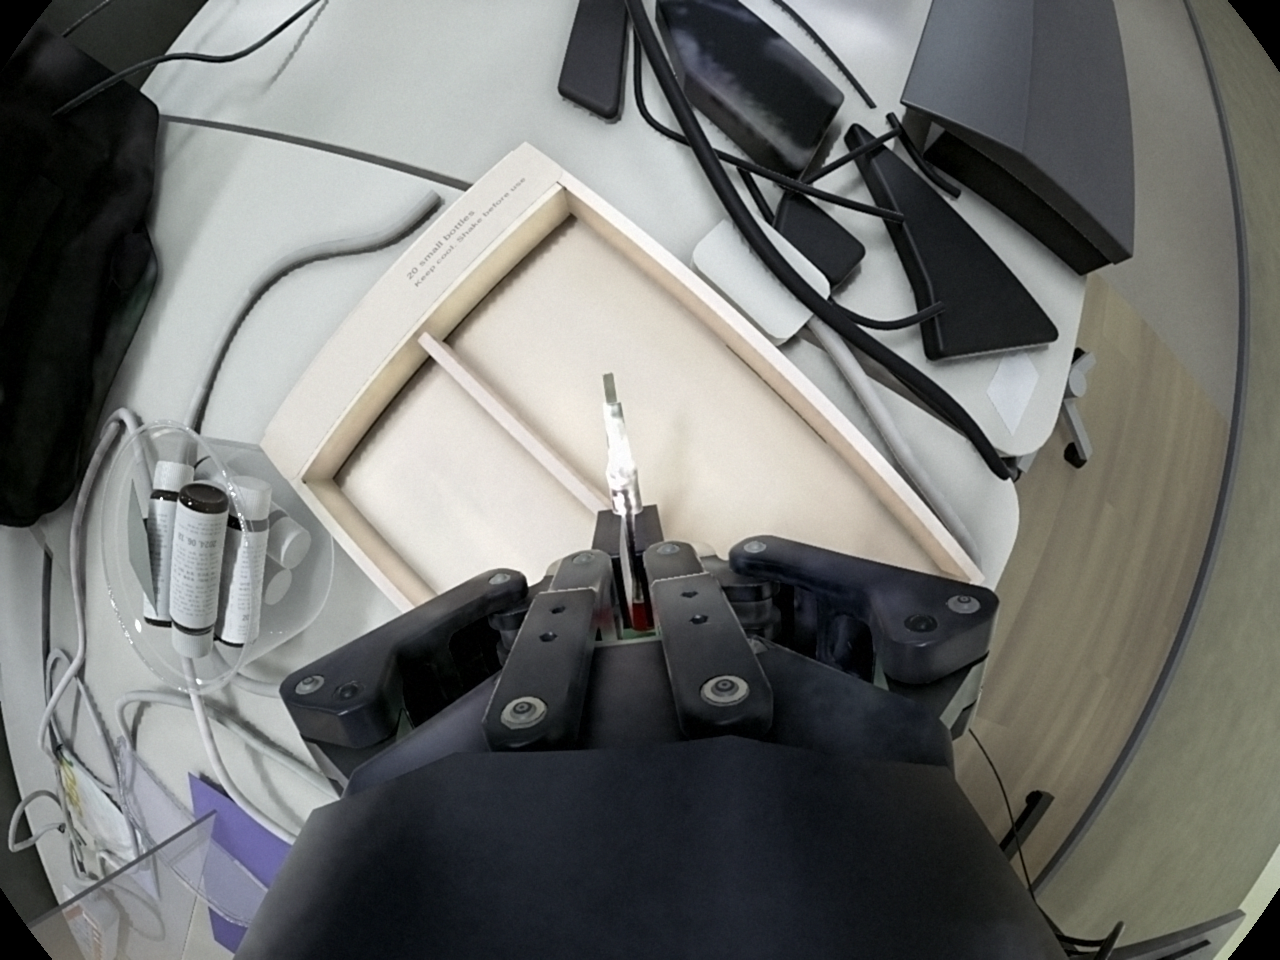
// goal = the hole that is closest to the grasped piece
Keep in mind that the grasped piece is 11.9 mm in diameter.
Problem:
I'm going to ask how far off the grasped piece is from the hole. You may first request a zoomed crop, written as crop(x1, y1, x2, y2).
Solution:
crop(490, 450, 720, 680)
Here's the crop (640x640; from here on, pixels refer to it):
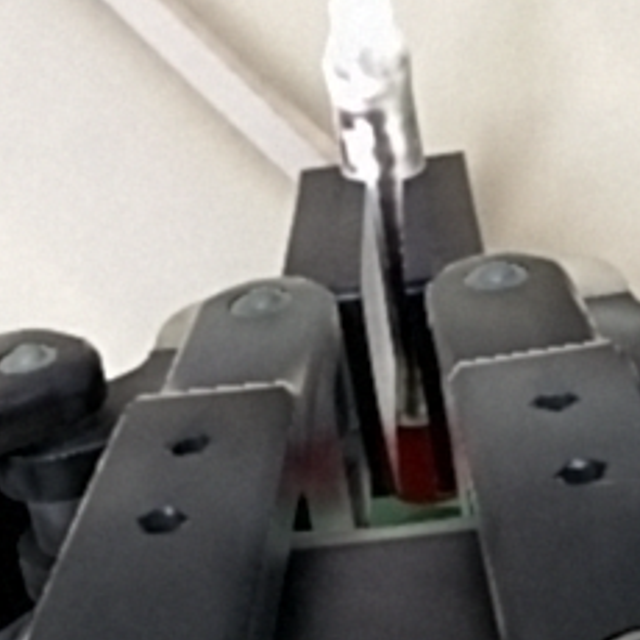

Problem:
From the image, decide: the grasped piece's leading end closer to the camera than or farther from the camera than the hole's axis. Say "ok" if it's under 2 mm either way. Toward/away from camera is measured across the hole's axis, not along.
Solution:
farther
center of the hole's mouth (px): [440, 536]
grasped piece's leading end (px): [433, 488]
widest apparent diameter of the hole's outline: 112 px
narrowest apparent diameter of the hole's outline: 62 px
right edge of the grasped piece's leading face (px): [482, 480]
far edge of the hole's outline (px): [435, 507]
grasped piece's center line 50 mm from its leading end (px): [370, 82]
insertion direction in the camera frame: [0.13, 0.95, 0.28]
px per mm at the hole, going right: 8.6

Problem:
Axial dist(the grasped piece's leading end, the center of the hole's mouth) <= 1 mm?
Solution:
no
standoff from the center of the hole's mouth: 4.8 mm
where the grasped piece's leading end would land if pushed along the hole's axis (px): [438, 521]
